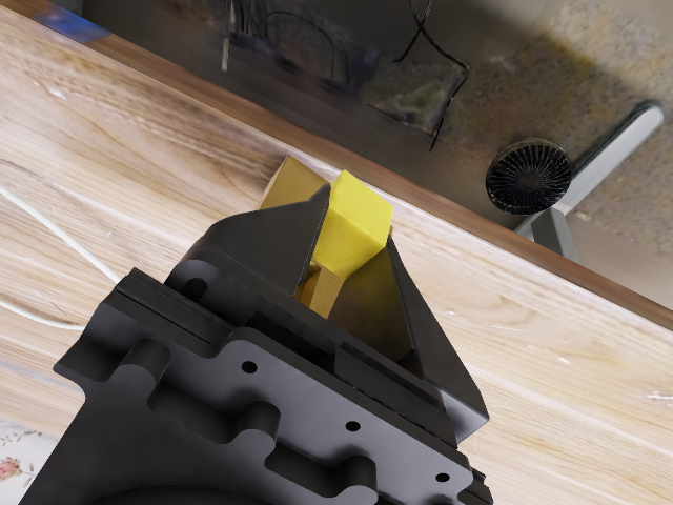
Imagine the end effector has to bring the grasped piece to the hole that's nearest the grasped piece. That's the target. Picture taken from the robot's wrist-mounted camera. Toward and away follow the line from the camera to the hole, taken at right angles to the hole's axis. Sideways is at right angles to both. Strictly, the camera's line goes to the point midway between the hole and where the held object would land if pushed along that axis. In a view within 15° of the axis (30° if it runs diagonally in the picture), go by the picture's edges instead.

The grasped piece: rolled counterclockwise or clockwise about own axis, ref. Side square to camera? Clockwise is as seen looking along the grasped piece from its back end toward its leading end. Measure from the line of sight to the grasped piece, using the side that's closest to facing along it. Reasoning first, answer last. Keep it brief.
Across its leading end, its midline runs from [301, 225] to [351, 260]
Square to the camera, that would run from [304, 221] to [348, 265]
So it's rolled about 16° counterclockwise
So: counterclockwise
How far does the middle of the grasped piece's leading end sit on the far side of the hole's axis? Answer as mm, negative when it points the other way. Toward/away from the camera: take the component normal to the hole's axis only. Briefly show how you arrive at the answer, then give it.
Leading end at [326, 243], hole at [290, 273]
Gap along the axis ≈ 29.8 mm
Pushed straight in, it lands at [289, 280]
Its miss has a component of 6.0 px to the near side
Scale that way ≈ 1.71 px/mm
Offset = 6.0 / 1.71 = 3.5 mm
So: -3.5
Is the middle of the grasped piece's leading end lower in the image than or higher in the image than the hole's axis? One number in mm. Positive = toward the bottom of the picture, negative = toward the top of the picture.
+1.6
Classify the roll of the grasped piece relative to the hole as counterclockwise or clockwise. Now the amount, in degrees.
clockwise, 3 deg
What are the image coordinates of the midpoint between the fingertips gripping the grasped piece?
[349, 218]
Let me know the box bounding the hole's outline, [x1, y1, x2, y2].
[255, 238, 321, 311]
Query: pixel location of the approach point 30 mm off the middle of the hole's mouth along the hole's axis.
[328, 236]
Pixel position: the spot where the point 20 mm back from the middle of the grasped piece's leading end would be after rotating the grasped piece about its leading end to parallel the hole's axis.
[357, 213]
